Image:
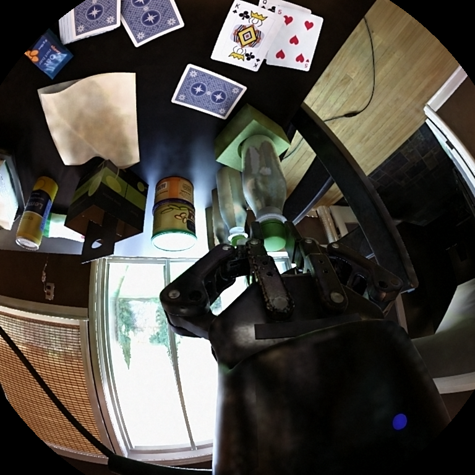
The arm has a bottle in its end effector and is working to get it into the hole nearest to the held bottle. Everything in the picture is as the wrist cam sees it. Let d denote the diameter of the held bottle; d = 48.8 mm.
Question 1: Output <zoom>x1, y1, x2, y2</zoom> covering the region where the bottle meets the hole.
<zoom>170, 110, 340, 280</zoom>
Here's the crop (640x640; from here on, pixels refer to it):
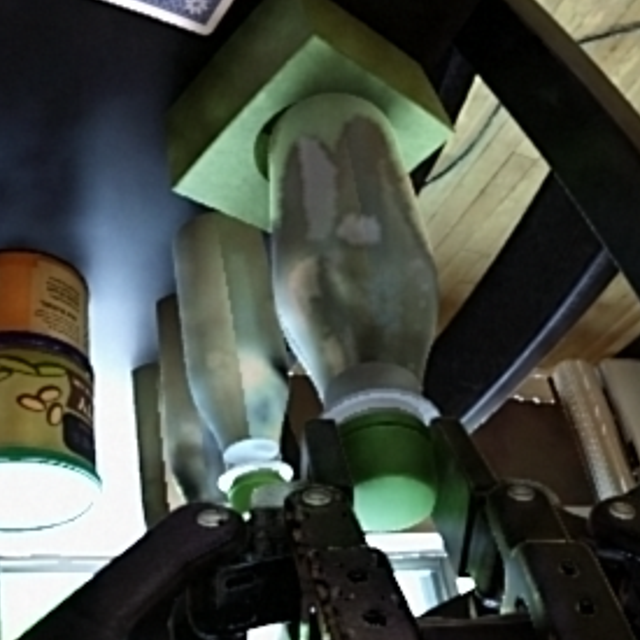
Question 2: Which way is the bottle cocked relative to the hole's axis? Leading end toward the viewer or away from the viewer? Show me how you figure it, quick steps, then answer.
Leading end at [332, 149]
50 mm back along its center line: [345, 219]
If it were straight, that would be at [363, 241]
The difference has a component of 23.0 px toward the viewer
At about 1.96 px/mm, that's 23.0 / 1.96 = 11.7 mm
Its rear end leans asin(11.7 / 50) = 14° that way, so its leading end points away from the viewer
So: Away
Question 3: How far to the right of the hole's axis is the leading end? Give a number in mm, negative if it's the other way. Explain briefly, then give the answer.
Leading end at [332, 149], hole at [316, 147]
Gap along the axis ≈ 7.4 mm
Pushed straight in, it lands at [328, 137]
Its miss has a component of 14.7 px to the right
Scale that way ≈ 2.54 px/mm
Offset = 14.7 / 2.54 = 5.8 mm
So: 5.8
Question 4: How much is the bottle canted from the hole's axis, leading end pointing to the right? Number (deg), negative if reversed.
4
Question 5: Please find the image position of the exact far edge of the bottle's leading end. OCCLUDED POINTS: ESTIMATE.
[348, 200]
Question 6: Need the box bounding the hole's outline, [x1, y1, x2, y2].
[253, 97, 378, 192]
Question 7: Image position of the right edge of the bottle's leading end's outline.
[394, 134]
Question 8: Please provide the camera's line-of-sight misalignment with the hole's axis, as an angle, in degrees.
41°
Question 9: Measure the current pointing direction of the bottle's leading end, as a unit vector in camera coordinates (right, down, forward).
[0.00, -0.81, 0.59]
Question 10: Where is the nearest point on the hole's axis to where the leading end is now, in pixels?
[320, 159]
